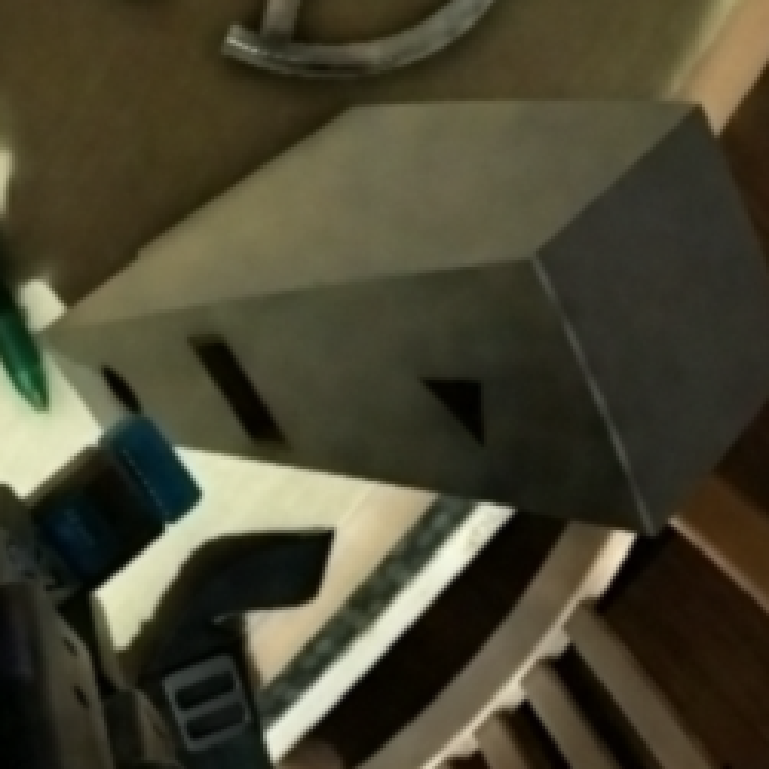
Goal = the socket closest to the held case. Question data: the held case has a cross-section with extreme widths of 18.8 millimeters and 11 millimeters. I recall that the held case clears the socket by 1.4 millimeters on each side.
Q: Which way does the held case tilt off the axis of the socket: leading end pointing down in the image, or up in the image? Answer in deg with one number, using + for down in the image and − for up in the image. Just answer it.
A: -1

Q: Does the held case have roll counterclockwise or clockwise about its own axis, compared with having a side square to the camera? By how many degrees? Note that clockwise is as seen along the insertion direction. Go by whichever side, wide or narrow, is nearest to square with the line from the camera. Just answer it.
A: clockwise, 16°

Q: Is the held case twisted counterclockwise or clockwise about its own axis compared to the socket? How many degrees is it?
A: counterclockwise, 1°

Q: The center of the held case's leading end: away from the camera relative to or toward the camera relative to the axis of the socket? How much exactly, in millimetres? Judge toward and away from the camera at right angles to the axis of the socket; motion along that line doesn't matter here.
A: toward, 0.1 mm

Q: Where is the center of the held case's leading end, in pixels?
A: (168,453)

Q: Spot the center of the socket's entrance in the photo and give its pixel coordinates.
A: (239,393)

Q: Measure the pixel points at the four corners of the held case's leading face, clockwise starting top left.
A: (128,411), (149,412), (209,497), (185,491)

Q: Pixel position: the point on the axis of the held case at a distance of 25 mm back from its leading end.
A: (61,542)

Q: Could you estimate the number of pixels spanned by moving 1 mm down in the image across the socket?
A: 5.5

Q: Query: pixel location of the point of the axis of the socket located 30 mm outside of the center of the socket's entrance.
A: (113,493)

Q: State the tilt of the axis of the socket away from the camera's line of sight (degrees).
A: 69°

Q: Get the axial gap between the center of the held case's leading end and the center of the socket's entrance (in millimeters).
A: 17.7 mm

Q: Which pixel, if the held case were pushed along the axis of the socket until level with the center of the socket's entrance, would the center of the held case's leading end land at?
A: (241,395)

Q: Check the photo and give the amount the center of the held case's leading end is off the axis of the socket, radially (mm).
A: 0.5 mm
